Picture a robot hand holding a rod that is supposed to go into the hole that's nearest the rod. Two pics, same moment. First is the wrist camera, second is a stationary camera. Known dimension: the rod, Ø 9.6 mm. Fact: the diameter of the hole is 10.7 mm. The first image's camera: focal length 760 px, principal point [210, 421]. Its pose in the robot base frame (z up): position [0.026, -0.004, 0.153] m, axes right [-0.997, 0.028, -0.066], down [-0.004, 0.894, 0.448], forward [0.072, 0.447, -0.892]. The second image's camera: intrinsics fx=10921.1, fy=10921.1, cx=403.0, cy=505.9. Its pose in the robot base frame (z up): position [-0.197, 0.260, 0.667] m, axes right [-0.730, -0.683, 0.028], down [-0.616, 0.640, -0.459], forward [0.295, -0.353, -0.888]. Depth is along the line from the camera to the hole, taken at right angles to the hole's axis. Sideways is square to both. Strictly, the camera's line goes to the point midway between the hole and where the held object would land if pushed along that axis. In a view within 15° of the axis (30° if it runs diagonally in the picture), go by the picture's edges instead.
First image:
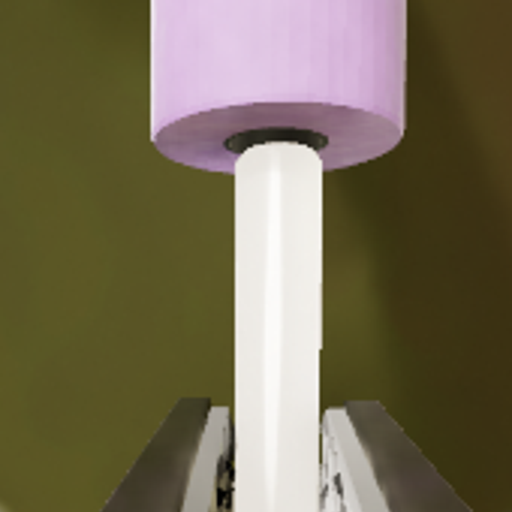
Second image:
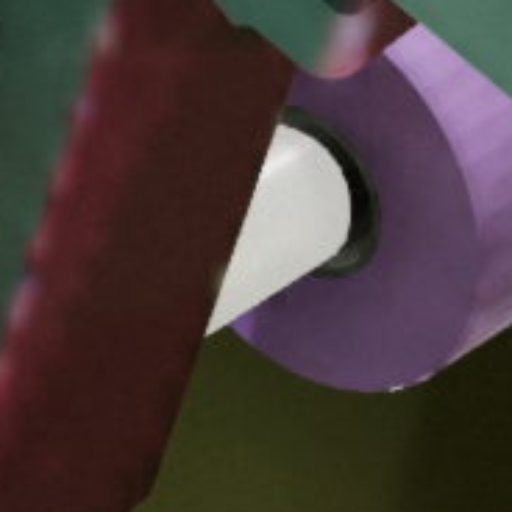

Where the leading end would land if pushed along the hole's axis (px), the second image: [317, 176]
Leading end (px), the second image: [302, 185]
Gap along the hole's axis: 1.5 mm
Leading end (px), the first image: [278, 153]

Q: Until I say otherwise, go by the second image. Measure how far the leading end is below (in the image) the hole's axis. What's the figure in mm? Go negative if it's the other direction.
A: -0.5
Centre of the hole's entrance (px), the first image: [275, 143]
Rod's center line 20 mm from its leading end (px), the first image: [277, 333]

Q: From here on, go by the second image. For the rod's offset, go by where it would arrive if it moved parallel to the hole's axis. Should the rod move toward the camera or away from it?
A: away

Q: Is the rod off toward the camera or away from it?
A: toward
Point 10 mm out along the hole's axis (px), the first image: [275, 232]
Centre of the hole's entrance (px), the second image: [306, 192]
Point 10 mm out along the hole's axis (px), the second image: [207, 255]
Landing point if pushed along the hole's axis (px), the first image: [278, 139]
